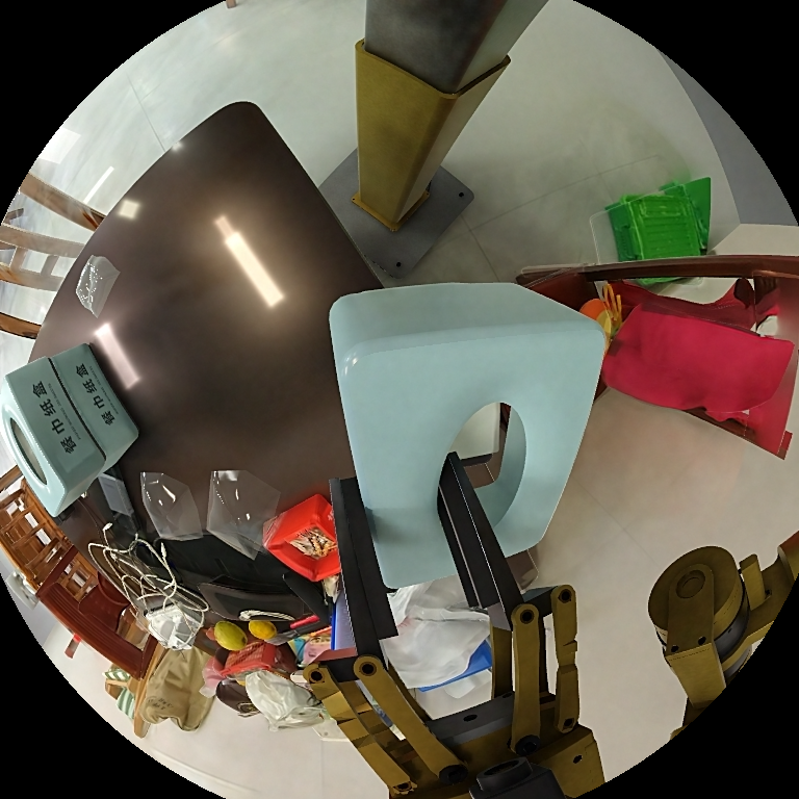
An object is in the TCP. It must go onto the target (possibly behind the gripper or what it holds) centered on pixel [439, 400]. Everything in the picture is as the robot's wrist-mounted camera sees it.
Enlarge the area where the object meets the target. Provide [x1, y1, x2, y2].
[290, 220, 650, 580]
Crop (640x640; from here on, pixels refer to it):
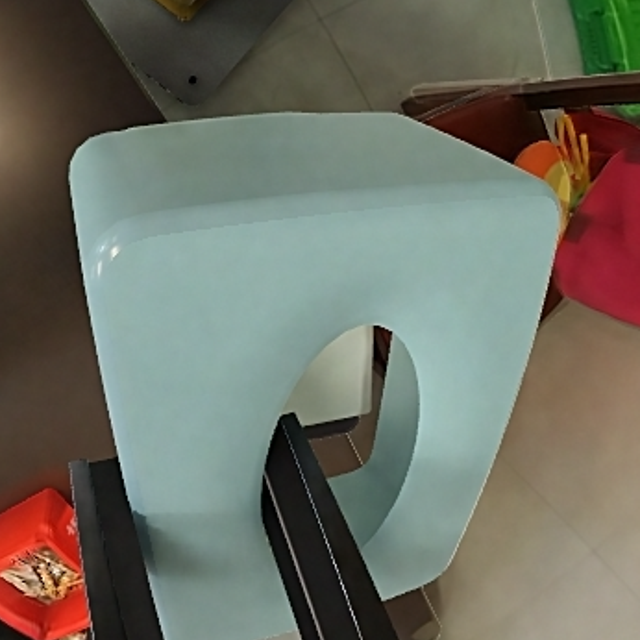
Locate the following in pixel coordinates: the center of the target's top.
[265, 322]
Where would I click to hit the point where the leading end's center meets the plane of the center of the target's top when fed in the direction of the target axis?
[251, 329]
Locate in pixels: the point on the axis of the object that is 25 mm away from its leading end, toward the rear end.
[287, 389]
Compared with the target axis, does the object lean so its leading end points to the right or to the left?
left
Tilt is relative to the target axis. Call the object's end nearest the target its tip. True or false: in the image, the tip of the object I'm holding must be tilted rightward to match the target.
True
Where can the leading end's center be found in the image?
[262, 348]
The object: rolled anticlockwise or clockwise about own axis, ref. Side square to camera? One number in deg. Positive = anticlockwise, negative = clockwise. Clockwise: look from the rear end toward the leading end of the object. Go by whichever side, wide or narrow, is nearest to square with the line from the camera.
-26
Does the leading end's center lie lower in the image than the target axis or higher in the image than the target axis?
lower
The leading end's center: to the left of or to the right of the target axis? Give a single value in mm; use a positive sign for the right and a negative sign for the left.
-5.8
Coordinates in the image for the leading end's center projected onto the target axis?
[278, 340]
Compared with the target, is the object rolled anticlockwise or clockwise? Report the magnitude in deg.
clockwise, 1°
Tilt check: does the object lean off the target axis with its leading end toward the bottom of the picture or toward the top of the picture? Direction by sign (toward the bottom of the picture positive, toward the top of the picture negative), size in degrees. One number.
-10
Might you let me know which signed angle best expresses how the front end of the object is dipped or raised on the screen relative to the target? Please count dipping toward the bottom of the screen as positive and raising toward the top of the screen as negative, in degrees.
-10°
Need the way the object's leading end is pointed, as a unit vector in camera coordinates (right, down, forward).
[-0.22, -0.47, 0.85]
